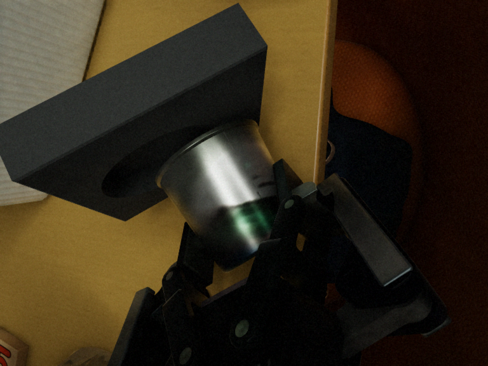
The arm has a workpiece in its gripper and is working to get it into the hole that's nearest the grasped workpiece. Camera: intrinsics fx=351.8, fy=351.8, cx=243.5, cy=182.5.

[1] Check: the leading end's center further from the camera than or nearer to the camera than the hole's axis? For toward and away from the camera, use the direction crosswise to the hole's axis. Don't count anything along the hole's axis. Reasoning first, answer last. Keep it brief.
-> Leading end at (208, 155), hole at (163, 163)
Gap along the axis ≈ 3.0 mm
Pushed straight in, it lands at (205, 150)
Its miss has a component of 8.7 px further from the camera
Scale that way ≈ 0.6 px/mm
Offset = 8.7 / 0.6 = 14.5 mm
Answer: further
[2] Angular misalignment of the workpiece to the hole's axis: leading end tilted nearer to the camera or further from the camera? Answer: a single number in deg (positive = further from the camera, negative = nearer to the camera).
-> -1
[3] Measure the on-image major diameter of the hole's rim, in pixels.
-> 130 px
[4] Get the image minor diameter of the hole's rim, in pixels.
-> 46 px
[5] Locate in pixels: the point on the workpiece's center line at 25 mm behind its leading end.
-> (229, 190)
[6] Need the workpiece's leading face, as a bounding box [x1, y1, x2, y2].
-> [155, 119, 256, 186]
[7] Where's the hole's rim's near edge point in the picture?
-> (146, 142)
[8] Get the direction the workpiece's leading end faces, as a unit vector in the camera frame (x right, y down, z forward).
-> [-0.52, -0.83, 0.18]
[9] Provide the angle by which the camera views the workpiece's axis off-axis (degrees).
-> 73 deg
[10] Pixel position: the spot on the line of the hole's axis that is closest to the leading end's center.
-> (166, 168)
